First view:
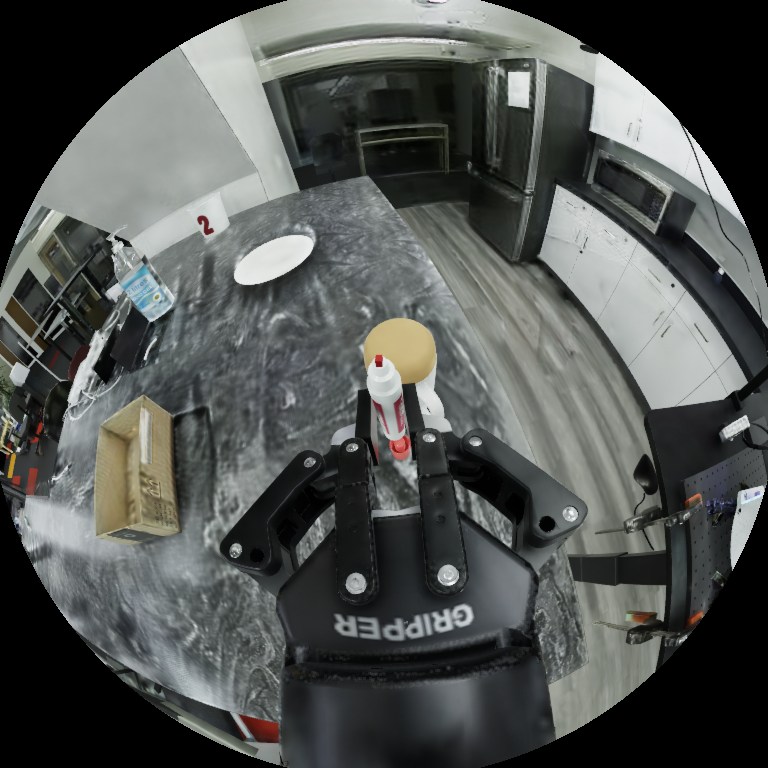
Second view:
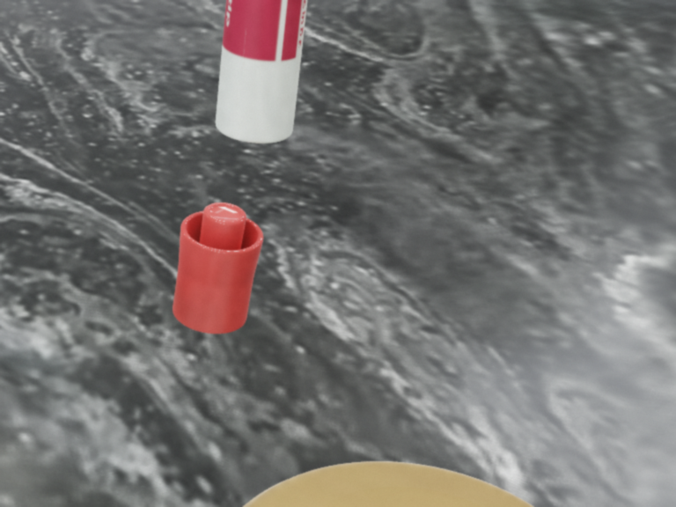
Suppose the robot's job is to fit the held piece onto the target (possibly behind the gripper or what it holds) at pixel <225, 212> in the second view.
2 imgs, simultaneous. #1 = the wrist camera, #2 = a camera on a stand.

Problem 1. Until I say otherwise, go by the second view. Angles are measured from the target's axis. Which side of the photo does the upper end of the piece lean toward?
The left.
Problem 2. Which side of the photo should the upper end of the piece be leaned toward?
The right.
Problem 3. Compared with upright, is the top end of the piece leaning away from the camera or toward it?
away
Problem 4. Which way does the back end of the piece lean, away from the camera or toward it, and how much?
Away from the camera, 5.6 degrees.
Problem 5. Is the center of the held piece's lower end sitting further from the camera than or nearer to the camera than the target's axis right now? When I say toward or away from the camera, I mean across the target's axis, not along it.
Nearer
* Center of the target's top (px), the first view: [399, 442]
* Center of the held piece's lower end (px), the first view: [394, 430]
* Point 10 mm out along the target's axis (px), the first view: [398, 438]
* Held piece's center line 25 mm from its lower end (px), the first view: [392, 421]
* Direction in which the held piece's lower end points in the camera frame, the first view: [0.09, 0.42, 0.90]
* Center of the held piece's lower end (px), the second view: [253, 129]
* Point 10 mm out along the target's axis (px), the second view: [231, 173]
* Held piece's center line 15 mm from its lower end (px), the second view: [260, 64]
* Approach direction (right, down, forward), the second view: [-0.16, 0.85, 0.50]
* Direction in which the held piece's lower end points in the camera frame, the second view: [-0.11, 0.90, 0.41]
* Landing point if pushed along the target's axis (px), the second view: [239, 217]
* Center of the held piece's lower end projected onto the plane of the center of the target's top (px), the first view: [396, 439]
